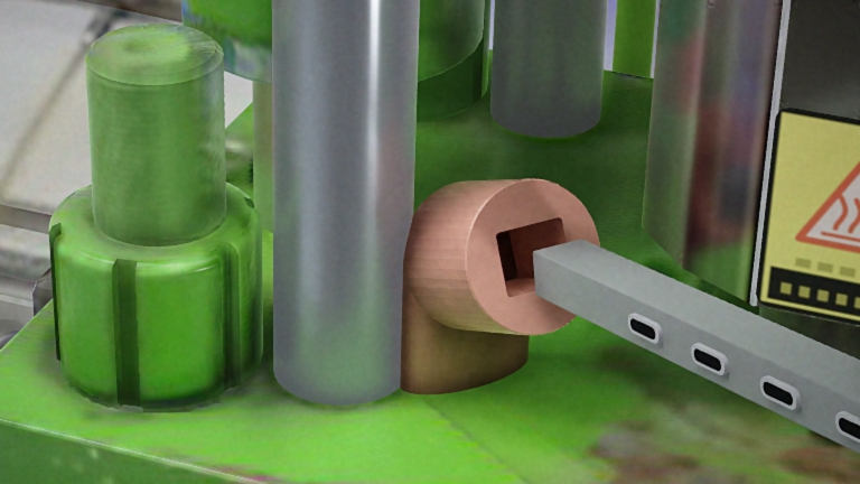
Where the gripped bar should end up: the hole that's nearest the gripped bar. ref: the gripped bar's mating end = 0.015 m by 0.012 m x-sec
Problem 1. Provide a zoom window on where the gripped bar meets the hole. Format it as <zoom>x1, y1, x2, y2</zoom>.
<zoom>480, 200, 690, 410</zoom>
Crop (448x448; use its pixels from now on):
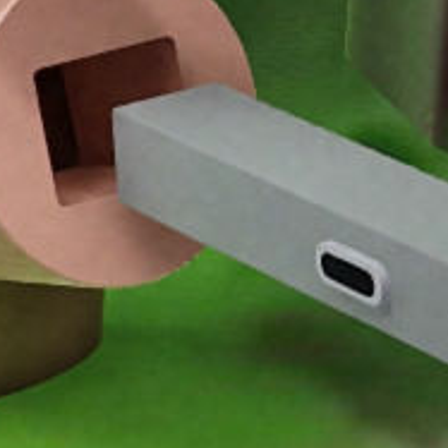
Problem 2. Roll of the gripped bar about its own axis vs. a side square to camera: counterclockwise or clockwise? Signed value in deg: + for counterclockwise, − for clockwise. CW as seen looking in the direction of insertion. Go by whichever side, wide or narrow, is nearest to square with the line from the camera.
34
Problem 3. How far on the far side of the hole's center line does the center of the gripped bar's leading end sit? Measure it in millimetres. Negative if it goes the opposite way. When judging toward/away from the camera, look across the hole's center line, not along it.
5.7
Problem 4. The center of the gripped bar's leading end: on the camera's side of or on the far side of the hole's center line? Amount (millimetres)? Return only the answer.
5.7 mm to the far side
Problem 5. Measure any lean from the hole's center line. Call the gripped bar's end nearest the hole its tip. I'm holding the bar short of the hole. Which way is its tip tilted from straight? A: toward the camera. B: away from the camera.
A
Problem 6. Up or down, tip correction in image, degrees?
Down 13°
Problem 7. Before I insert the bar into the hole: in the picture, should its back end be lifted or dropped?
Lifted
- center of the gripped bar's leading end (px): (166, 141)
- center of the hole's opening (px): (116, 121)
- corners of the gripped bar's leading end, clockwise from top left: (108, 107), (217, 79), (224, 175), (116, 203)
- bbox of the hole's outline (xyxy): [31, 34, 199, 208]
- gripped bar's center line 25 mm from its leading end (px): (281, 194)
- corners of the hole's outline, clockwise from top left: (31, 70), (173, 34), (199, 170), (58, 208)
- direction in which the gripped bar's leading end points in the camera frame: [-0.47, -0.23, 0.85]
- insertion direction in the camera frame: [-0.46, -0.01, 0.89]
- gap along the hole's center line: 2.2 mm
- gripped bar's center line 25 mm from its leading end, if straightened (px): (278, 145)
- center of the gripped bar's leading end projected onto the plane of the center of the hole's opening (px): (157, 141)
